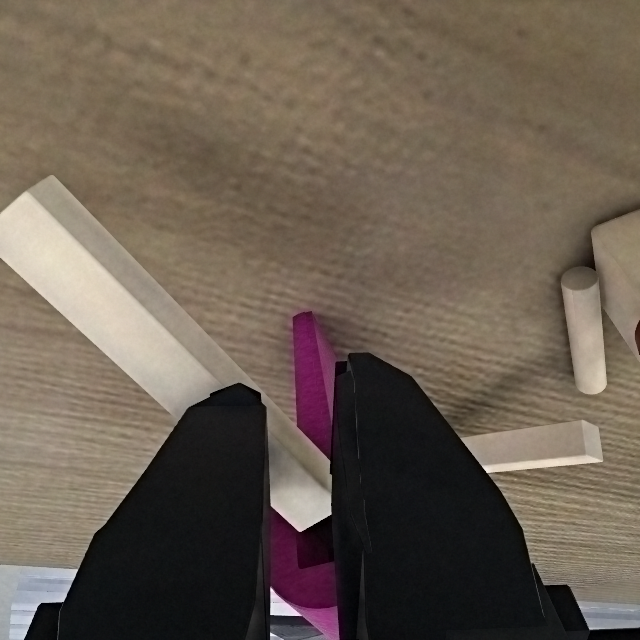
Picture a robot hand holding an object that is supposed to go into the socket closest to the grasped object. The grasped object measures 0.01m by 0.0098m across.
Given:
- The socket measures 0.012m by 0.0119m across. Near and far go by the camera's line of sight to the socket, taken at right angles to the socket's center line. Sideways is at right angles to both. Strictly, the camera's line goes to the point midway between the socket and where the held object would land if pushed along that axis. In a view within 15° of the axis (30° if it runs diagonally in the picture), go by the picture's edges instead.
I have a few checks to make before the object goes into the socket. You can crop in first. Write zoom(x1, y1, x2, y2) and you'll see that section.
zoom(220, 420, 440, 640)
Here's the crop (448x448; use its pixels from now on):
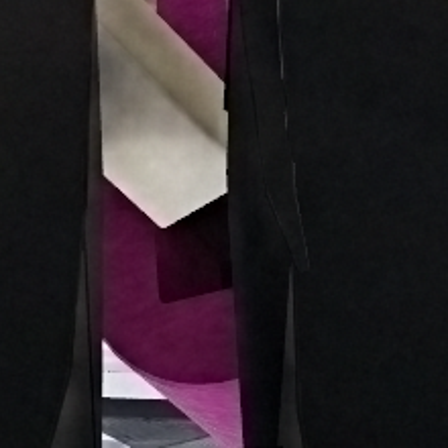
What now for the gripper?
Swing the object's tail end 6 degrees right and 22 degrees towards the camera, pivoting on its leading end. Roll it 6 degrees clockwise, as seen from its tail end. Shift the object 0.0029 m left. Then slide it straight in.
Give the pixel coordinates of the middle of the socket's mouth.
[213, 226]
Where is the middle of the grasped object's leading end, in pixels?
[204, 164]
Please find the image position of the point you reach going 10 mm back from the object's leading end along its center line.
[135, 96]
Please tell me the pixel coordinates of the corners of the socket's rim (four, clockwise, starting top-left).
[150, 183], [264, 152], [283, 274], [159, 306]
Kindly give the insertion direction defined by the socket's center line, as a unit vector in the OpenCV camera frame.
[0.34, 0.65, 0.68]
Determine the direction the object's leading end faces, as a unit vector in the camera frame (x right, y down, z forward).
[0.59, 0.70, 0.39]
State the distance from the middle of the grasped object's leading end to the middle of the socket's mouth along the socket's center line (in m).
0.0084 m
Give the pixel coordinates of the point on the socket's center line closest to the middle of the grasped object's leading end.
[182, 189]
